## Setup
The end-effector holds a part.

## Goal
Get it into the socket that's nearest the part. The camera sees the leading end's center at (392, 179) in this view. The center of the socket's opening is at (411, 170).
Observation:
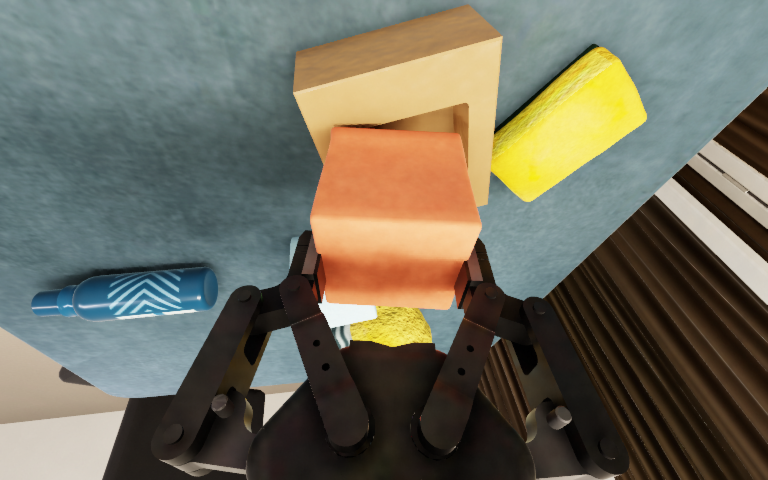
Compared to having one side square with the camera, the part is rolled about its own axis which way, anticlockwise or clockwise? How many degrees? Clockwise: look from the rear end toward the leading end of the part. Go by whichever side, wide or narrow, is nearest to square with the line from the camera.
Clockwise, 3 degrees
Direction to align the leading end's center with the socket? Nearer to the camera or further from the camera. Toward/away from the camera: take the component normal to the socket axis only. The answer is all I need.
Further
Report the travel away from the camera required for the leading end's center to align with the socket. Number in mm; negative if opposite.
4
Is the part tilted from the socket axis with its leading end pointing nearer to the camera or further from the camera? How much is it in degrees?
Further, 3 degrees
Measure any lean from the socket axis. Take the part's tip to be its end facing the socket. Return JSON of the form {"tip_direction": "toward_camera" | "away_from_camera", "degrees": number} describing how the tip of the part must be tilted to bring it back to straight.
{"tip_direction": "toward_camera", "degrees": 3}
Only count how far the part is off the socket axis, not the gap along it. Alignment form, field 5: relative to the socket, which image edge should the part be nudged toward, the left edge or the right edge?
Right edge
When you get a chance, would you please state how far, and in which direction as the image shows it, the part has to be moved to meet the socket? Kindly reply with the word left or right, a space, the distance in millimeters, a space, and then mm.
right 13 mm
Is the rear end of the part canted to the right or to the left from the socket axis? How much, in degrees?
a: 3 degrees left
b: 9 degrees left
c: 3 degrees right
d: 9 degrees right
b
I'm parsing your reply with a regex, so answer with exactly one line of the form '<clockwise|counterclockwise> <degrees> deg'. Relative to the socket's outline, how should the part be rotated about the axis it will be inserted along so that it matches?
counterclockwise 13 deg
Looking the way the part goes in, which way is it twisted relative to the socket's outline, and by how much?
Clockwise, 13°
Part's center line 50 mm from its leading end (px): (391, 240)
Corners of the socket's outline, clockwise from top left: (338, 135), (469, 101), (467, 197), (368, 221)
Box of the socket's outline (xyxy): [338, 101, 469, 221]
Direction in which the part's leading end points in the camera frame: [0.02, -0.76, 0.65]
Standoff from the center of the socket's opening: 7 mm
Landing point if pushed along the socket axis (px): (390, 171)
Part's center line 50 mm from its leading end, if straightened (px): (407, 240)
